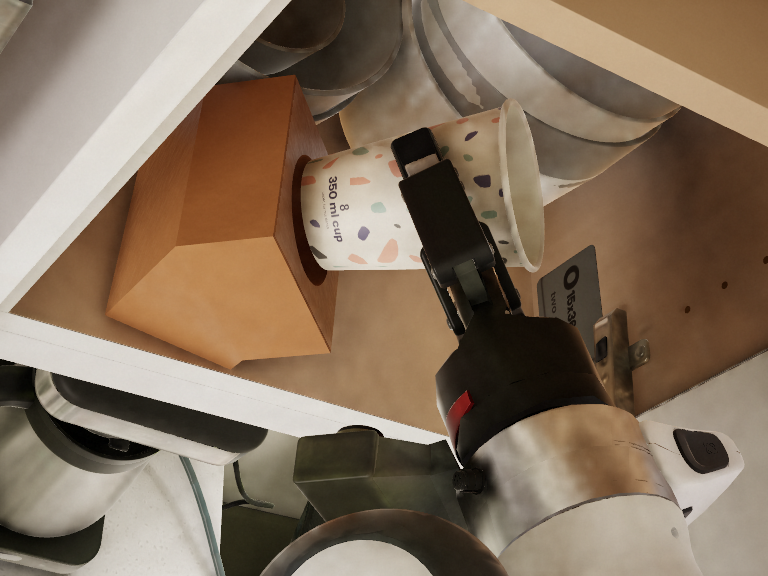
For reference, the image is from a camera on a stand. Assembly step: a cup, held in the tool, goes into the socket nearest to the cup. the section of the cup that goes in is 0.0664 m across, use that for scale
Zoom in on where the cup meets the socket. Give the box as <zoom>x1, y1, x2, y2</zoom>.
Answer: <zoom>240, 70, 660, 490</zoom>
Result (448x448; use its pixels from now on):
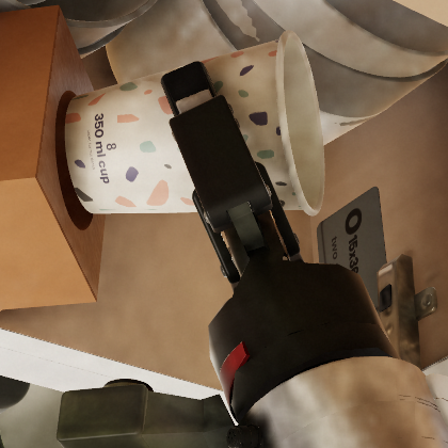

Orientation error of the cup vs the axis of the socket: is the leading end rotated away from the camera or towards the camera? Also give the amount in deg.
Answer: Away, 3.5°

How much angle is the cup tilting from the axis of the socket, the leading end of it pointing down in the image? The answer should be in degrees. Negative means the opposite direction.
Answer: 1.9

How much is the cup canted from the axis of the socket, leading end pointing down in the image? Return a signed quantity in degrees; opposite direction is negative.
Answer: 1.9
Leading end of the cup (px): (86, 154)
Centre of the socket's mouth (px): (76, 160)
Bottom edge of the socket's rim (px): (84, 230)
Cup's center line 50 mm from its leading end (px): (182, 141)
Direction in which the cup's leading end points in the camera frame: [-0.95, 0.12, 0.29]
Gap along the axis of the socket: 5 mm
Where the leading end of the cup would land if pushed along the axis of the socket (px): (77, 155)
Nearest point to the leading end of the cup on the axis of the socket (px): (85, 159)
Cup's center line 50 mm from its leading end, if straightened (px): (184, 144)
